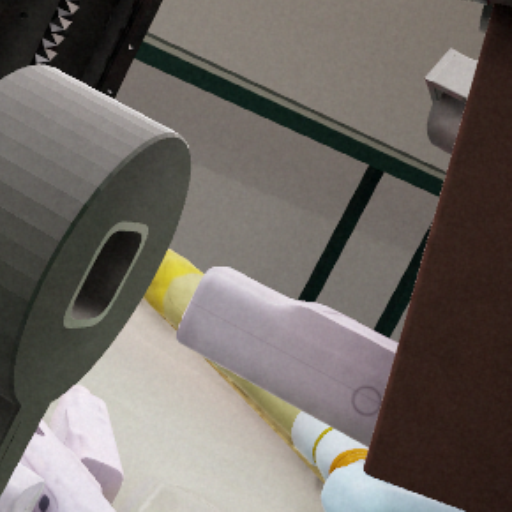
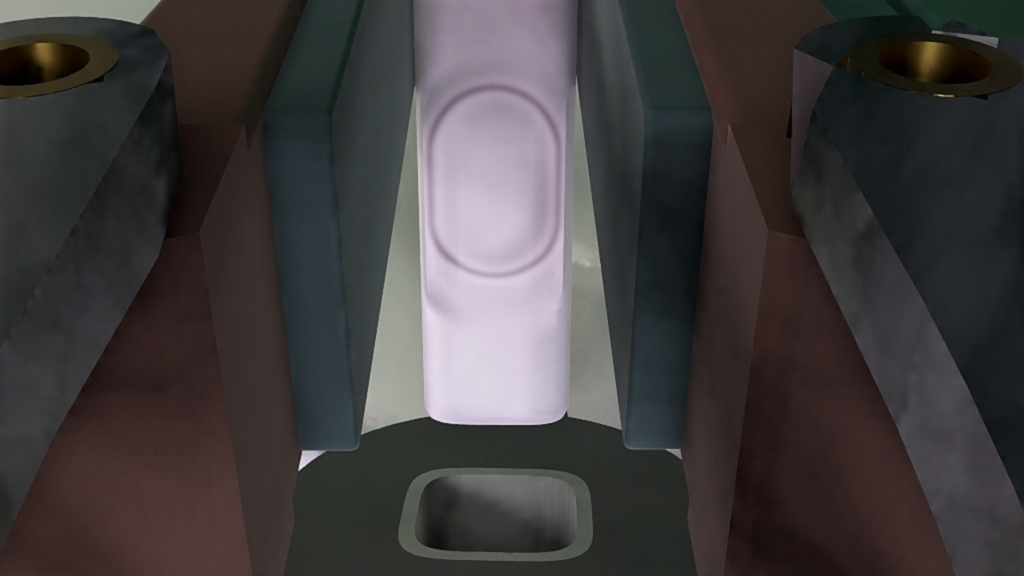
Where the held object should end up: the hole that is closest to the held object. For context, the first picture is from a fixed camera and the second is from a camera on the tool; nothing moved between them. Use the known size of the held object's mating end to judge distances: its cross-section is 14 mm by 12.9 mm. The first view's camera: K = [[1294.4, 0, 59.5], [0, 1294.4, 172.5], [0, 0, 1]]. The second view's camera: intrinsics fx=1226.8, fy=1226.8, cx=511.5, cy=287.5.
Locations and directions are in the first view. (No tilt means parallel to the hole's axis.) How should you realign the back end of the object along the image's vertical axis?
Tilt it down
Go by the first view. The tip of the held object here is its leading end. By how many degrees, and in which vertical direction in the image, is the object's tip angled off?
2° down
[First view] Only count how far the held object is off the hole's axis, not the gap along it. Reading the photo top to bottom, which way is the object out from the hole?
Toward the top
